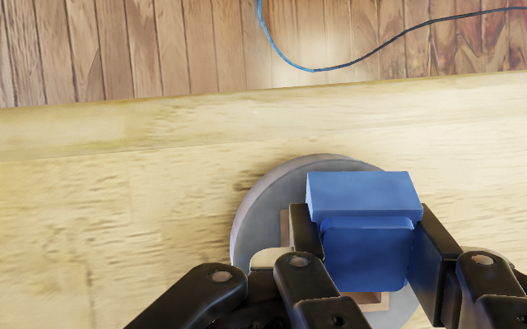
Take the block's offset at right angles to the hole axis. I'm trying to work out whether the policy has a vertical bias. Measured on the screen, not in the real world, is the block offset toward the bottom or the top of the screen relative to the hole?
Top
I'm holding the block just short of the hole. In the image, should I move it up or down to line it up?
down
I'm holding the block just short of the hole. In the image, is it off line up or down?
up
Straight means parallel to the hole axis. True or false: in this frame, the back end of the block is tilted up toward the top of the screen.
False
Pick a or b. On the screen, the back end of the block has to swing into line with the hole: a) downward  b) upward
b
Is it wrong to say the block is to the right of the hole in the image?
No
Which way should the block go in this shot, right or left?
It should go left.
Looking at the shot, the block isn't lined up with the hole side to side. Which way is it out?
Right
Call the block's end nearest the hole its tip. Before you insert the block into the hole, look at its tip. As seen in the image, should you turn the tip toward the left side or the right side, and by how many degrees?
The left side, 5 degrees
